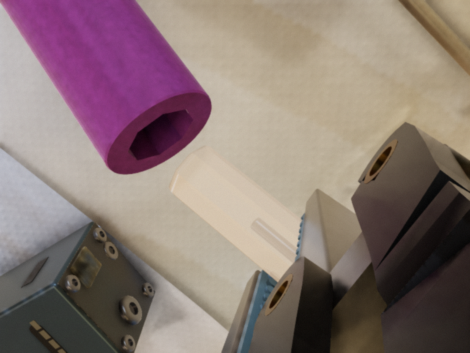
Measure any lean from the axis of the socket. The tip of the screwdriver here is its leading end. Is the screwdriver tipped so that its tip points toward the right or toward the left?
Its tip points toward the left.

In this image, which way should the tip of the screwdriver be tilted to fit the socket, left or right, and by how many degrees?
Right, 14 degrees

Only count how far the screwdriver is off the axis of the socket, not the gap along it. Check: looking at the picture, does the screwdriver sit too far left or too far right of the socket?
Too far right

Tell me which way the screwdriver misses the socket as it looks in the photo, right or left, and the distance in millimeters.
Right, 1 millimeter

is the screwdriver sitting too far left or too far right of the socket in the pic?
too far right

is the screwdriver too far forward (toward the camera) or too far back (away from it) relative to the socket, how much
too far back, 10 mm
